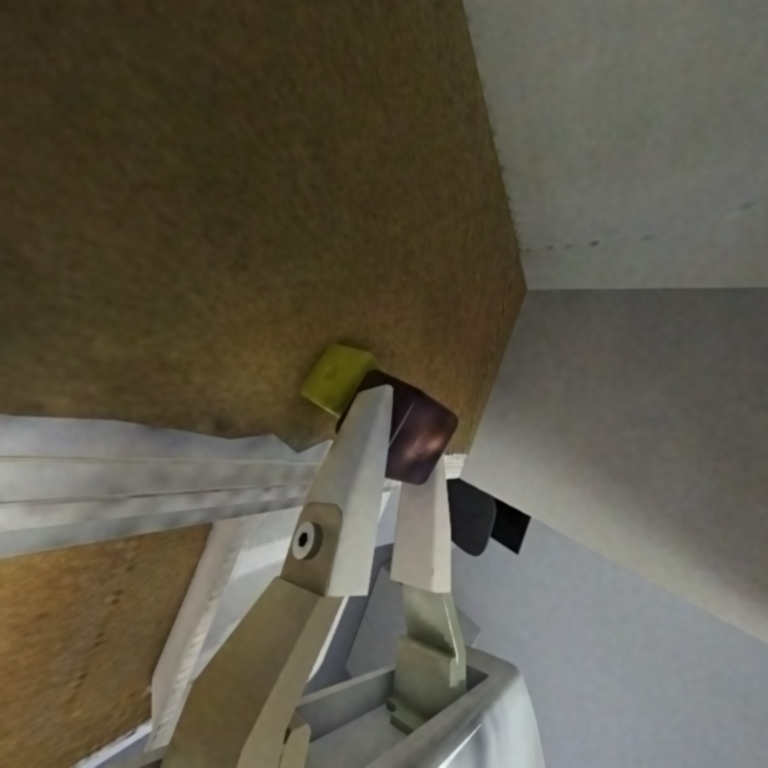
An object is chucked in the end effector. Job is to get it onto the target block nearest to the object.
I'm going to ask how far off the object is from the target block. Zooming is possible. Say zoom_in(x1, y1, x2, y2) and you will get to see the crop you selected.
zoom_in(310, 340, 490, 520)
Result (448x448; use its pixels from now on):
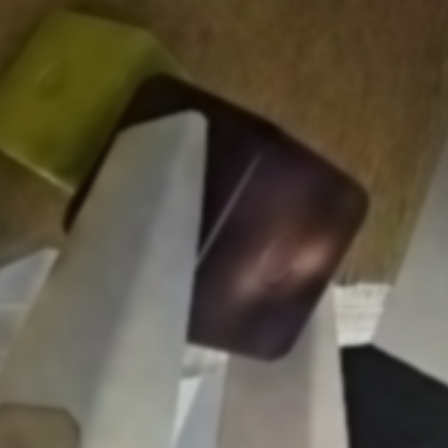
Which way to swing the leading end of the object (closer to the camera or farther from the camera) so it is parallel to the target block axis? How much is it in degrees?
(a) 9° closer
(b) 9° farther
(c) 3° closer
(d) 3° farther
a
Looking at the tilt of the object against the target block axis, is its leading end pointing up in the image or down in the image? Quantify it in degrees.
up, 7°
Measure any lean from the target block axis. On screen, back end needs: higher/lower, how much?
Higher, 7°
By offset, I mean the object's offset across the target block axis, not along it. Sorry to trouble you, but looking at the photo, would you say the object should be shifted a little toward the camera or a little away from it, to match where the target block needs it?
away
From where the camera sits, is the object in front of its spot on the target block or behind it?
in front
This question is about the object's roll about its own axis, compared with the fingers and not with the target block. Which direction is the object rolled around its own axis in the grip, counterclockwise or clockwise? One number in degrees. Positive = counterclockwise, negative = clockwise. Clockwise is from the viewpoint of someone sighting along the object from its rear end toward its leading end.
+8
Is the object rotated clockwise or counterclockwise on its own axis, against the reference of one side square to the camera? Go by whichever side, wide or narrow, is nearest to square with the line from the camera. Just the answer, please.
counterclockwise
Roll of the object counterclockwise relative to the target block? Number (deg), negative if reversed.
+8
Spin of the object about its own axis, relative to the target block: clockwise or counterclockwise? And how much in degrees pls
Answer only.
counterclockwise, 8°
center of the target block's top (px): [152, 139]
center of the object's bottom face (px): [161, 174]
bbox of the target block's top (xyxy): [60, 30, 224, 235]
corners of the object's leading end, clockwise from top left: [144, 62], [253, 133], [175, 267], [50, 224]
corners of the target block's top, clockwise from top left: [151, 30], [224, 111], [154, 235], [60, 175]
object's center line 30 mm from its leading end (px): [257, 244]
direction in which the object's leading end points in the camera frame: [-0.56, -0.30, 0.77]
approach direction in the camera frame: [-0.72, -0.24, 0.65]
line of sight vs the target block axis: 47°
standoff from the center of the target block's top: 7 mm
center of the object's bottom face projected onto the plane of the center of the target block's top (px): [137, 163]
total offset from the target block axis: 6 mm
